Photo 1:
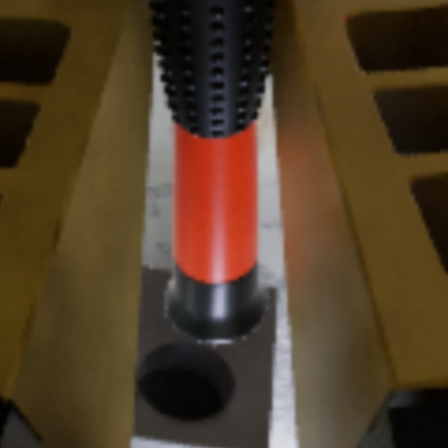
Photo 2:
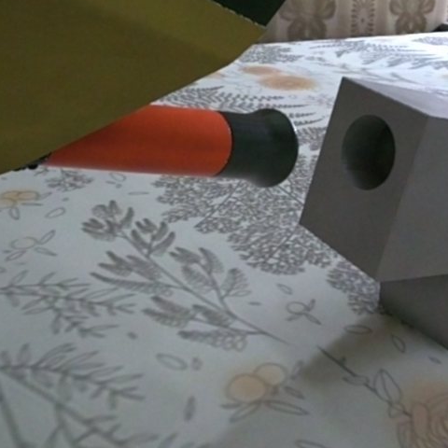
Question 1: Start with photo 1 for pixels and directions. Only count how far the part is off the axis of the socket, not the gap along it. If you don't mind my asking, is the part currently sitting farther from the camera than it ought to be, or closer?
farther

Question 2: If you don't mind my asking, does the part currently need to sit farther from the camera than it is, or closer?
closer

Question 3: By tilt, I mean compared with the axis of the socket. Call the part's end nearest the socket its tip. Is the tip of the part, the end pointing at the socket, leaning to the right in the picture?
Yes

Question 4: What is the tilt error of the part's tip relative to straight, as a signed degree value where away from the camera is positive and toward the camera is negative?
+5.6°
